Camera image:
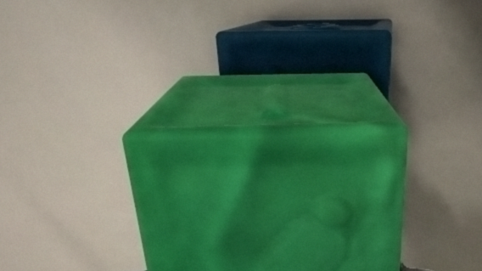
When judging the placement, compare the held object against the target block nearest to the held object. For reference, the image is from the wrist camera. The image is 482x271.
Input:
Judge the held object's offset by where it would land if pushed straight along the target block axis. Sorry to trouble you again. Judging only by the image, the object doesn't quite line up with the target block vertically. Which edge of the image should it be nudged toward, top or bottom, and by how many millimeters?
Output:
Top, 10.4 mm
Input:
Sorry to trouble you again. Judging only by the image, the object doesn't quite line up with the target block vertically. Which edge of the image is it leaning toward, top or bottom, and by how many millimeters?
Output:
Bottom, 10.4 mm
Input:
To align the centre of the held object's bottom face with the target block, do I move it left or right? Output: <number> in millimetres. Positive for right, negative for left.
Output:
5.6
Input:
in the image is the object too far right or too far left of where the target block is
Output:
too far left
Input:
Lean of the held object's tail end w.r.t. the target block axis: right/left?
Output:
Right
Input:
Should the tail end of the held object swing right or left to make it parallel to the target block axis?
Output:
Left
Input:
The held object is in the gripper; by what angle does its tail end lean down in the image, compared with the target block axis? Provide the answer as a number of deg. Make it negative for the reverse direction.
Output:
1.3
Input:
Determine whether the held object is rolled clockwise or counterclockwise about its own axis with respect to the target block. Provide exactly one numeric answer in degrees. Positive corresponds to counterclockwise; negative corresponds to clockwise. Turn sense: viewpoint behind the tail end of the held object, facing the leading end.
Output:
-0.8
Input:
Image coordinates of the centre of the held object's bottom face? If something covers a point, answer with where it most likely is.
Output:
[280, 159]
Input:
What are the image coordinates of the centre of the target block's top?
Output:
[303, 118]
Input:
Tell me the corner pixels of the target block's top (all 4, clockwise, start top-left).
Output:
[212, 31], [391, 30], [386, 197], [230, 192]
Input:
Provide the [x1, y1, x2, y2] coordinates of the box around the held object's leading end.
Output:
[180, 71, 368, 237]
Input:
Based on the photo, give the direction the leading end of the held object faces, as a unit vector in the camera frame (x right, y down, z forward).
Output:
[-0.08, -0.40, 0.91]
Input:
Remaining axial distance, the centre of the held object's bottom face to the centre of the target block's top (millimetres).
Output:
11.4 mm
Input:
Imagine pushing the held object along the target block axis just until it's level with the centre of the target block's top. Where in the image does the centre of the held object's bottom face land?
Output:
[288, 147]
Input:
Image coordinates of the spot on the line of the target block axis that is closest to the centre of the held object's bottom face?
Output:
[296, 128]
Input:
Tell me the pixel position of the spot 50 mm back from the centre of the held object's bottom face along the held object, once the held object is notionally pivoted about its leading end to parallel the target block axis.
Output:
[227, 239]
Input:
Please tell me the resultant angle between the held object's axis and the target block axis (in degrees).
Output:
11.6°
